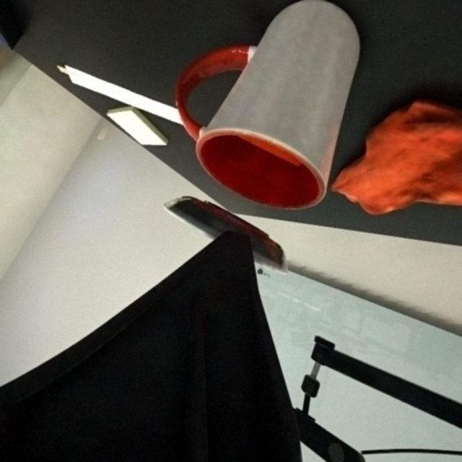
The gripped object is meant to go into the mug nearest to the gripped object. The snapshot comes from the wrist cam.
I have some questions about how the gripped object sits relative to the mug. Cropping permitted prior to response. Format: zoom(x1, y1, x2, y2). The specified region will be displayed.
zoom(140, 10, 410, 280)
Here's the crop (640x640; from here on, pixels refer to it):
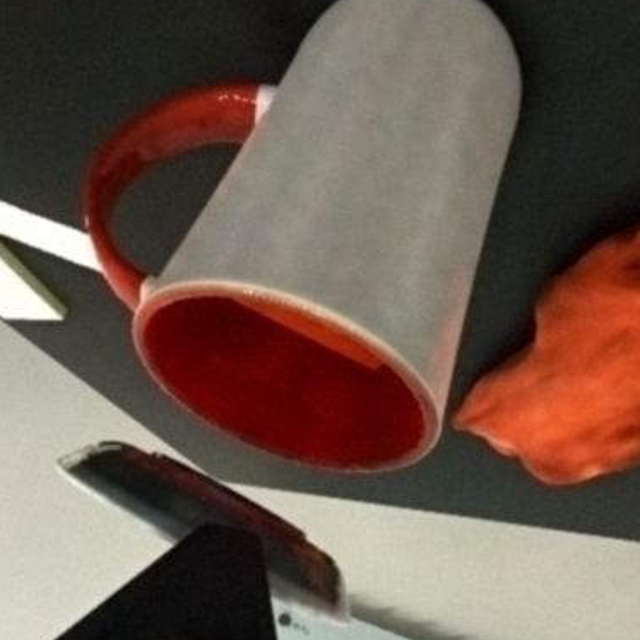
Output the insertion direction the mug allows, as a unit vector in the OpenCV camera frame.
[0.38, -0.91, 0.18]
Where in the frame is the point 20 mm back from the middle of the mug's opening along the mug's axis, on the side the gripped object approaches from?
[249, 461]
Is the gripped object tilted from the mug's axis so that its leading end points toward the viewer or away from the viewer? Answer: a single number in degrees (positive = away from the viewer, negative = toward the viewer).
-11.7
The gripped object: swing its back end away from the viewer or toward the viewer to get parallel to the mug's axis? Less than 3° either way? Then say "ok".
Toward
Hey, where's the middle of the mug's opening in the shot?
[275, 400]
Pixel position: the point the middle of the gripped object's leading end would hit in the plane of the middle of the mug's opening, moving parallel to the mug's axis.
[273, 392]
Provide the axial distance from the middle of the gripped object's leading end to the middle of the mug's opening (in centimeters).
3.16 cm
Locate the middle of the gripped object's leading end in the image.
[230, 493]
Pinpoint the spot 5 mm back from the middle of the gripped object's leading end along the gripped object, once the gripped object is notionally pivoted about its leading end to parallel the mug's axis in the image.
[223, 510]
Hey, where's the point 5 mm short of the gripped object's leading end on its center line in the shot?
[221, 509]
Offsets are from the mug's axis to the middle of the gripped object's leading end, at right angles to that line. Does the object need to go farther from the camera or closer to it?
Farther from the camera, by 4.2 mm.
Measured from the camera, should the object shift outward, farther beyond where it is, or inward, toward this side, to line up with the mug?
Outward
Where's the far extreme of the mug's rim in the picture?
[255, 446]
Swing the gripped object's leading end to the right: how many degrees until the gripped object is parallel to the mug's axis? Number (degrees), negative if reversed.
-6.0
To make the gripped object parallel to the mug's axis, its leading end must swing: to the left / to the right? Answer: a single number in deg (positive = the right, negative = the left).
-6.0
